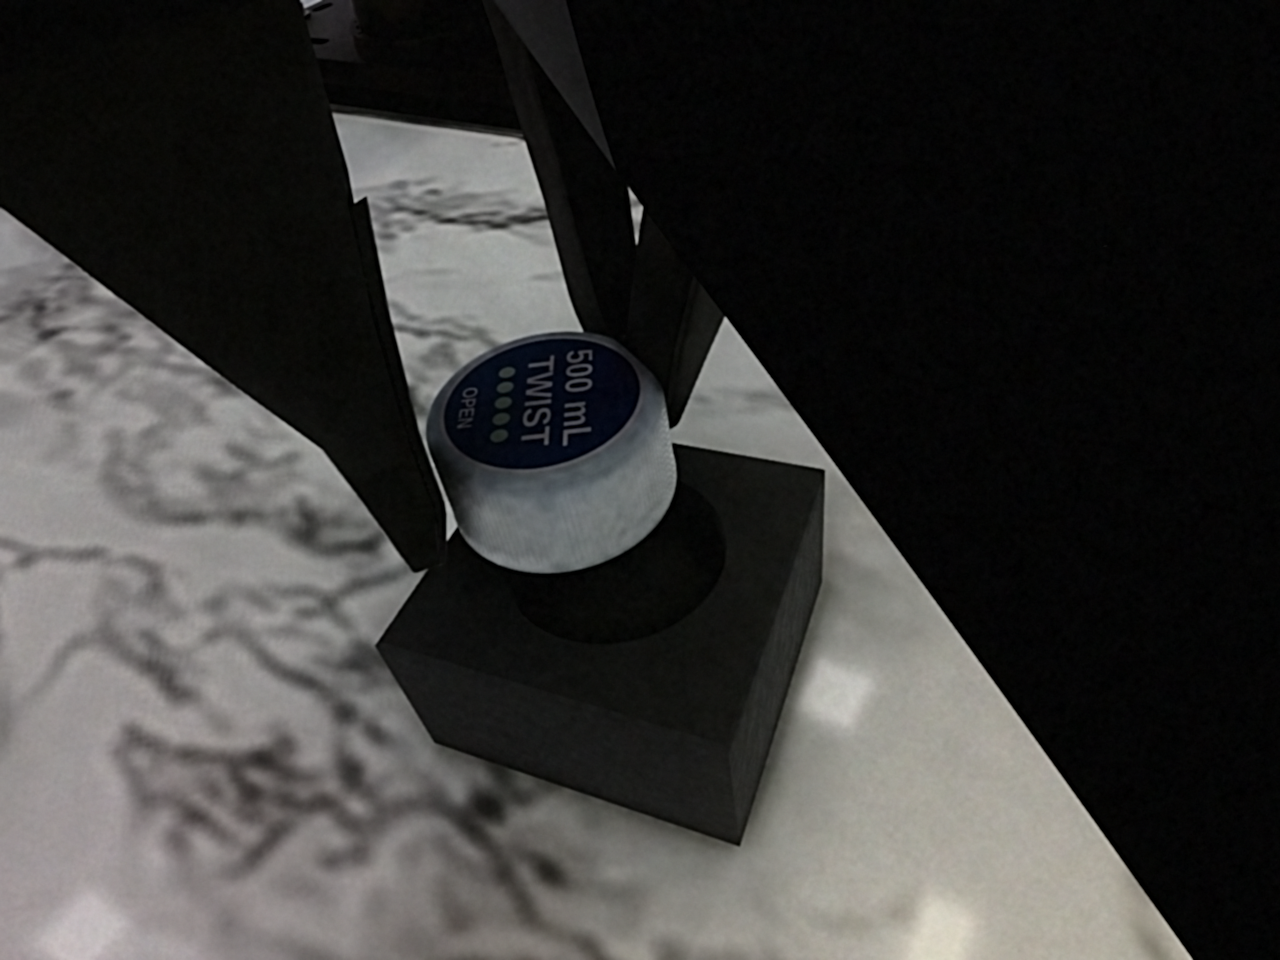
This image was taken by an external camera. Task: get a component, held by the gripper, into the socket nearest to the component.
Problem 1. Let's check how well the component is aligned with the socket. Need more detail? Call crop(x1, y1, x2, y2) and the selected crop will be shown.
crop(310, 280, 810, 780)
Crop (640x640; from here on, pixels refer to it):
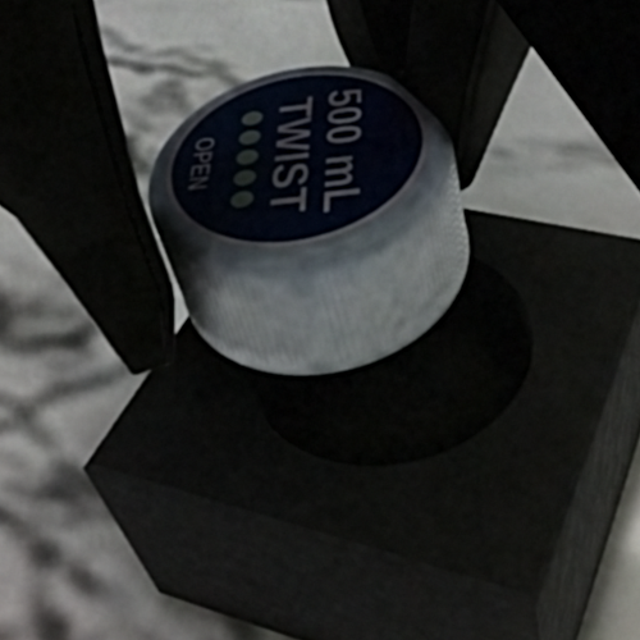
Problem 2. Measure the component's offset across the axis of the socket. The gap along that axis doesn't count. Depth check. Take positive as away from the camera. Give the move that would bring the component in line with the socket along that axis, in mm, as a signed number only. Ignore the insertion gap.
-3.7
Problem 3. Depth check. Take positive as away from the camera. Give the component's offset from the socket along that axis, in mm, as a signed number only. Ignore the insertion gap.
+3.7
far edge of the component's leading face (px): (305,172)
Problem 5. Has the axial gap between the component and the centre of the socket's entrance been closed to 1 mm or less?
no
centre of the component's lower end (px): (326,262)
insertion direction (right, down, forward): [0.13, 0.70, 0.70]
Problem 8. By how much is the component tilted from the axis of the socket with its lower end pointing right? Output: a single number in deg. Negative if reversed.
0
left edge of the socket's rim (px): (249,381)
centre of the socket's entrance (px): (389,345)
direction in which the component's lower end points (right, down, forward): [0.12, 0.69, 0.71]
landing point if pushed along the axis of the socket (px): (345,331)
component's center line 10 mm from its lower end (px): (307,193)
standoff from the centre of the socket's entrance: 11.2 mm
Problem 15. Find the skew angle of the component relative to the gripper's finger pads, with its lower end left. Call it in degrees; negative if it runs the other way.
0
